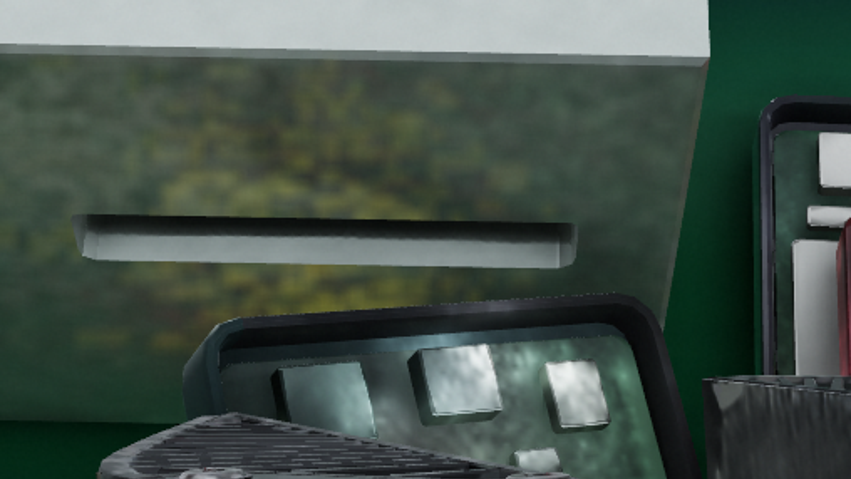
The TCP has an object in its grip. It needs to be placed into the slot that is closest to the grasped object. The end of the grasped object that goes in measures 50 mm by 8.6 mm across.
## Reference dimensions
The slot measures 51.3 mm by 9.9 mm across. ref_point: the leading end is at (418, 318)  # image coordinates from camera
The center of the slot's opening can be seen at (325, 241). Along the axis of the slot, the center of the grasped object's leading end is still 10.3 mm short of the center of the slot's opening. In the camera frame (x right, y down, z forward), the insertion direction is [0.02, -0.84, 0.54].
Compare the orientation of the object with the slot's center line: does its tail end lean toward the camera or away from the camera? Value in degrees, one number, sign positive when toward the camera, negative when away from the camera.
-6

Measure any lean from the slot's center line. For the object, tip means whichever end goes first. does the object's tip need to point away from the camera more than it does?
yes

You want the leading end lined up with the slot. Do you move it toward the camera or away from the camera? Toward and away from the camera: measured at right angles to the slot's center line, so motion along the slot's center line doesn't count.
Away

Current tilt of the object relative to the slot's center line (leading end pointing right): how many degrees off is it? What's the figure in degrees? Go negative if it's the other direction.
-14

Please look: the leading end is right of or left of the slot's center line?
Right

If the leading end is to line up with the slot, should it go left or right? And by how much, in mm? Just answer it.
Left, 9.6 mm

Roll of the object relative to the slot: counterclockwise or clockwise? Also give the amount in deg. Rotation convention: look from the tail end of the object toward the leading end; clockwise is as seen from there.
Clockwise, 22 degrees

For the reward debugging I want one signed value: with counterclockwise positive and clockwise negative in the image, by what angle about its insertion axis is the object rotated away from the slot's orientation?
-22°
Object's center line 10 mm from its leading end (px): (441, 413)
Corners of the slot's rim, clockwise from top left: (69, 213), (579, 223), (574, 268), (80, 259)
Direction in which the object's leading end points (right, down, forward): [-0.23, -0.88, 0.43]
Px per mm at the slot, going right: 9.8
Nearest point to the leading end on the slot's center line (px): (321, 332)
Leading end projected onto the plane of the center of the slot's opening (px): (421, 226)
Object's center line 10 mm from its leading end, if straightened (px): (416, 411)
